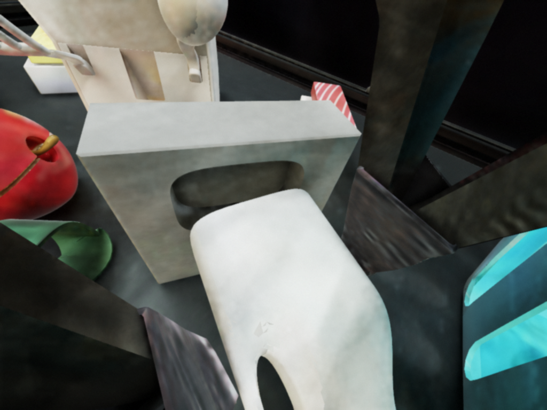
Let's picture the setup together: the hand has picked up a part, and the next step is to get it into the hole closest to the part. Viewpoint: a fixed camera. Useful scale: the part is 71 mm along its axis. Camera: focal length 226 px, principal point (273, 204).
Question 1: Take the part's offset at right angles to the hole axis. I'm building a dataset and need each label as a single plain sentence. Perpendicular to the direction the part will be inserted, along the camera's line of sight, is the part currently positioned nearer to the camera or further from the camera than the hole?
It is positioned further from the camera.

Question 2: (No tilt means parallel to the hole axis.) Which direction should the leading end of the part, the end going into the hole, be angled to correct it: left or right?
right

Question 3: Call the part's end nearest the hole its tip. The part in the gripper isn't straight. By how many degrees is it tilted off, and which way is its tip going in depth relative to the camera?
5.3°, tip toward the camera
